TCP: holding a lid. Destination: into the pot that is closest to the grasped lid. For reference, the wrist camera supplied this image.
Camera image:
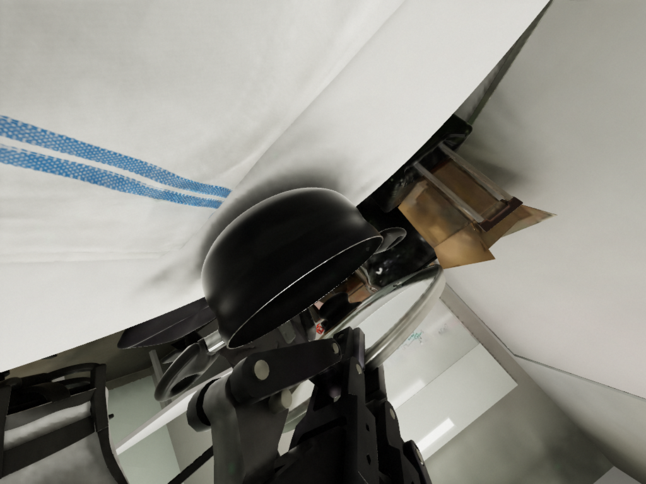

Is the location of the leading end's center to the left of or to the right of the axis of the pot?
right
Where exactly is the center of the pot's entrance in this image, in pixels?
(314, 292)
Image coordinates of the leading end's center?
(328, 298)
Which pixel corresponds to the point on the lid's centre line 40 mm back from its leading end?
(349, 325)
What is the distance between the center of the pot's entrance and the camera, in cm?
28.8 cm
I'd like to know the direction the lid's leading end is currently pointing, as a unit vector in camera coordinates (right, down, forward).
[-0.61, -0.73, 0.31]
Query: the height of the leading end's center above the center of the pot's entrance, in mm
21.1 mm
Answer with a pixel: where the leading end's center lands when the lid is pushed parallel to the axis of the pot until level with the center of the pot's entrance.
(319, 285)
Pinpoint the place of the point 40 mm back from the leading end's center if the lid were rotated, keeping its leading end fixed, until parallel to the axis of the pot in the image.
(348, 326)
